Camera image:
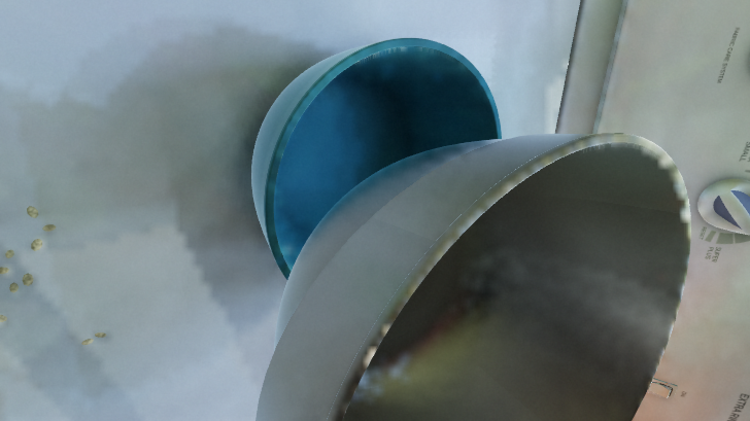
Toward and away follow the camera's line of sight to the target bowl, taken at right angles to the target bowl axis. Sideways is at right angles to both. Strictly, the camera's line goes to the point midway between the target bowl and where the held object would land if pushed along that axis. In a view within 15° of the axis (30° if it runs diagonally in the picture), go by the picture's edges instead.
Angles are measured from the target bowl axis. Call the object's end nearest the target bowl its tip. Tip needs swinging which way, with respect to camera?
Toward the camera.
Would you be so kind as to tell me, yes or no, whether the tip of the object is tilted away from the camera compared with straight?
Yes
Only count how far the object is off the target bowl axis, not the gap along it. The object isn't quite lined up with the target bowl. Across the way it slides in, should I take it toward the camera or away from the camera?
away
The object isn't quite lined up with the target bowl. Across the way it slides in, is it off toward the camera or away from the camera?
toward
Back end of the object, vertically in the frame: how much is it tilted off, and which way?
2°, up
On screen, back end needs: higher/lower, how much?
Lower, 2°
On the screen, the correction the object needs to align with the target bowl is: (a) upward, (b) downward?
(a) upward
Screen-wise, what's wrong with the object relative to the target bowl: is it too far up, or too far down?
It's too far down on the screen.
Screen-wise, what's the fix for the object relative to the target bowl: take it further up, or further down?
Take it further up on the screen.
